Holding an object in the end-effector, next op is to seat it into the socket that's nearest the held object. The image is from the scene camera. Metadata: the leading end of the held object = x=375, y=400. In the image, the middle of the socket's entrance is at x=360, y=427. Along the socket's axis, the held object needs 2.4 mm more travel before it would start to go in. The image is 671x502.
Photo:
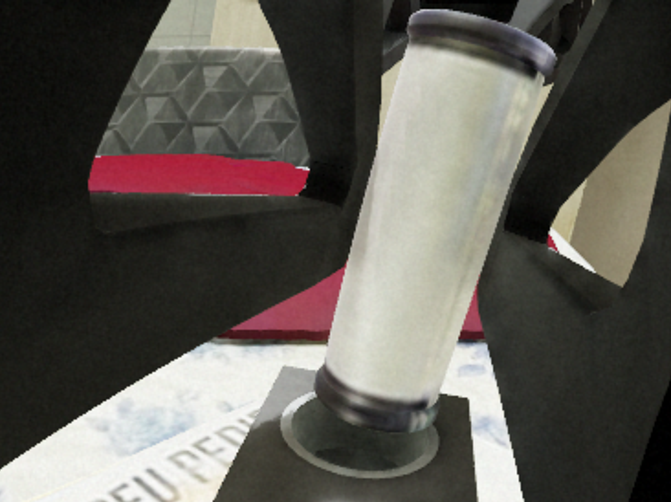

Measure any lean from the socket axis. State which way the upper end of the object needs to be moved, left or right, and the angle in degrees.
Left, 5.2 degrees
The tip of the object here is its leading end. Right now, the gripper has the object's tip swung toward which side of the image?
Left
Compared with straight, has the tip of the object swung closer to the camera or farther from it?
closer
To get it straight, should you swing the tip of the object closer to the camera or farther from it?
farther
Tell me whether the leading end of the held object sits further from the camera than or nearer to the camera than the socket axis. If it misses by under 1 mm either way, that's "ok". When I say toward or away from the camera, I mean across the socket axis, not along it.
Further
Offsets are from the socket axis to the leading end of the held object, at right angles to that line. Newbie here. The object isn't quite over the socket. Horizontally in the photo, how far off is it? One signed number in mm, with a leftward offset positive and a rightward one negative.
-1.6 mm
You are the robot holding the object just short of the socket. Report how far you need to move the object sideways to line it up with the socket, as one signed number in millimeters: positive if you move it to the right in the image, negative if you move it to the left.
-1.6 mm
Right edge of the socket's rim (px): x=428, y=439
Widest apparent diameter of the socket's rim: 139 px
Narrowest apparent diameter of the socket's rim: 76 px
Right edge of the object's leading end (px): x=435, y=415
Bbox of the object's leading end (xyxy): [313, 370, 435, 435]
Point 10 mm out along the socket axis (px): x=369, y=372
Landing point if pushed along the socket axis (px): x=373, y=412
